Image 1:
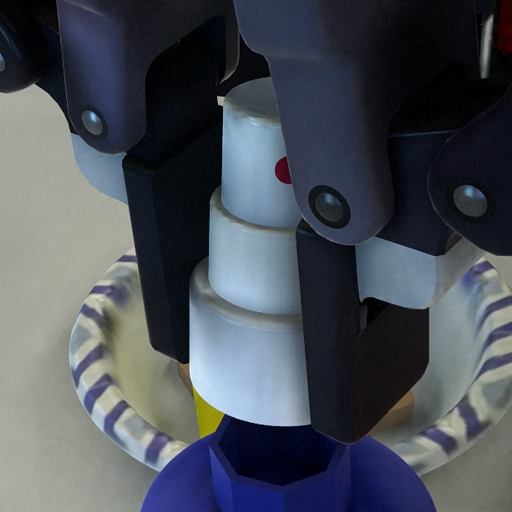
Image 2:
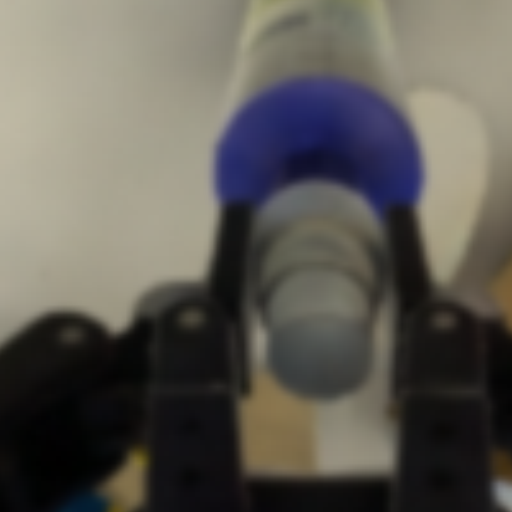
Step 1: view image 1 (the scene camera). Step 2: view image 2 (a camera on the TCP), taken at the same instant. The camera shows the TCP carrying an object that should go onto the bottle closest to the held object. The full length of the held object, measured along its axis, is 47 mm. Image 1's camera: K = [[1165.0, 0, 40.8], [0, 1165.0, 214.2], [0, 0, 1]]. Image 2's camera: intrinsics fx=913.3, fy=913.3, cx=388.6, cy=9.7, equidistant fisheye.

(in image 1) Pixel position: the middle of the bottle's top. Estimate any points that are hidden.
(278, 440)
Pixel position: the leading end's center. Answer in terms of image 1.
(277, 374)
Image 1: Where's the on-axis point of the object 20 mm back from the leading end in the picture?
(281, 263)
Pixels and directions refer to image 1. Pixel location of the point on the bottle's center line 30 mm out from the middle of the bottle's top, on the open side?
(265, 296)
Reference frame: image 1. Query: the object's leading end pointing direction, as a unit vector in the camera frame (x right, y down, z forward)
[0.07, 0.89, 0.46]
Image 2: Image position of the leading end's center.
(316, 243)
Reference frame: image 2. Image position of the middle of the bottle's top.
(318, 219)
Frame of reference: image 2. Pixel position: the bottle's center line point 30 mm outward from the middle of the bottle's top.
(319, 297)
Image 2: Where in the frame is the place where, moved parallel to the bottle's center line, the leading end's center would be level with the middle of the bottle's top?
(316, 212)
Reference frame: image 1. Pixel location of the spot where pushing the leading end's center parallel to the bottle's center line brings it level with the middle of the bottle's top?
(282, 432)
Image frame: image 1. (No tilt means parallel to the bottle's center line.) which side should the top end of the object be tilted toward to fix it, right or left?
left
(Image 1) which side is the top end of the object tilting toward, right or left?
right
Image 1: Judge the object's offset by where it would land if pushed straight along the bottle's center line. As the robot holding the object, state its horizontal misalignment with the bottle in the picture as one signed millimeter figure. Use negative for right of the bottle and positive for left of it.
-1 mm
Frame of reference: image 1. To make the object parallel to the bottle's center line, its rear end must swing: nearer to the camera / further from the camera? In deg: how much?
8° nearer
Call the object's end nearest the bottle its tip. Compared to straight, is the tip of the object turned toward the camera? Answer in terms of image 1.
Yes
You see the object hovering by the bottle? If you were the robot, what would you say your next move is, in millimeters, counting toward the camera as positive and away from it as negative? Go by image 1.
+2 mm
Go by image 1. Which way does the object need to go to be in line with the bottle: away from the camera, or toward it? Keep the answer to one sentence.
It needs to go toward the camera.
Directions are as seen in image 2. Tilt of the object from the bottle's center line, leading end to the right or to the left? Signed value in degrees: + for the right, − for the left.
0
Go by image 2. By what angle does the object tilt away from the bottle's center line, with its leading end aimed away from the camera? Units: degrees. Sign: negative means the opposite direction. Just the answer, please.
9
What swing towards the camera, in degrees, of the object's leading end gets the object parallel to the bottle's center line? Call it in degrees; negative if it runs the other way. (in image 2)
9
